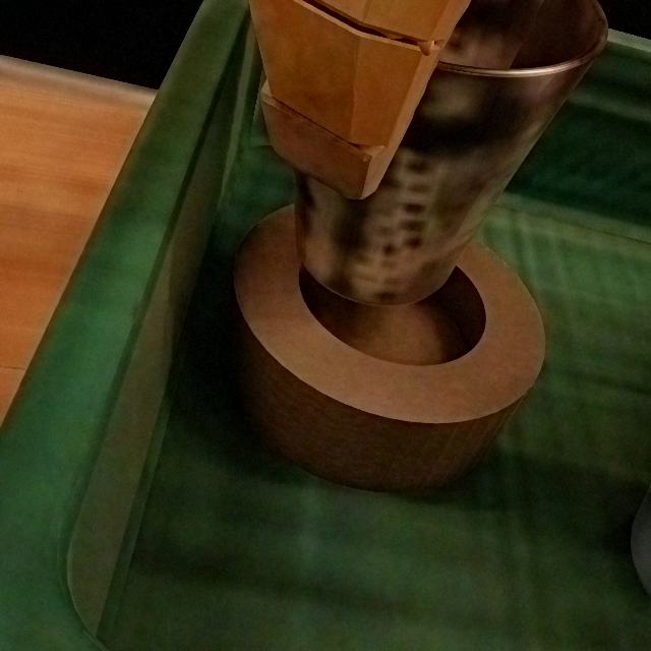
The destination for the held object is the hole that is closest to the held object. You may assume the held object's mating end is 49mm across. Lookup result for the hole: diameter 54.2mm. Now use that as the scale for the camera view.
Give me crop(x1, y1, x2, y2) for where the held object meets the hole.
crop(160, 40, 560, 440)
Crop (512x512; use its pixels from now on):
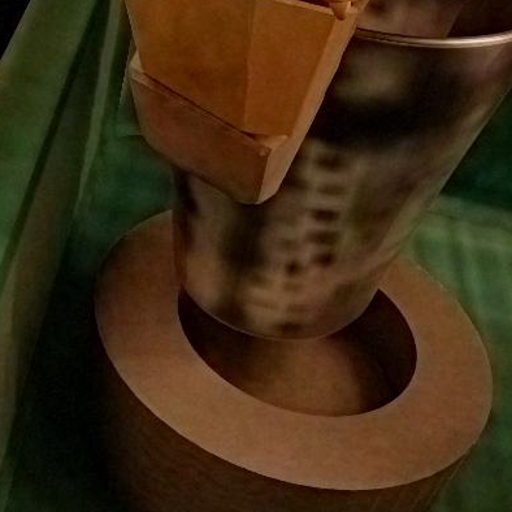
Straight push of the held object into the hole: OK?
Not yet. Swing the held object's top 3° right and 4° to the far side, pivoting on its bottom. Shift the held object 9.5 mm right and 8.5 mm to the near side. Then push it straight in.
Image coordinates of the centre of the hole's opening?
(299, 323)
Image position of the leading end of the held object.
(272, 273)
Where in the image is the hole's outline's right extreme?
(416, 366)
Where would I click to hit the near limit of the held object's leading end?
(246, 337)
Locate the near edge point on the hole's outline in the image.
(270, 404)
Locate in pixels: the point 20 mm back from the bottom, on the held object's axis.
(290, 202)
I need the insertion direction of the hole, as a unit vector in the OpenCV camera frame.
[-0.23, 0.70, 0.68]
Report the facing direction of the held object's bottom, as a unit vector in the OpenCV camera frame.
[-0.15, 0.67, 0.73]
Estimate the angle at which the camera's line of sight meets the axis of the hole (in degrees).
51
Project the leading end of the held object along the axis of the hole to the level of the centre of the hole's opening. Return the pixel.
(267, 286)
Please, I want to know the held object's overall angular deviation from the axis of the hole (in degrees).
5
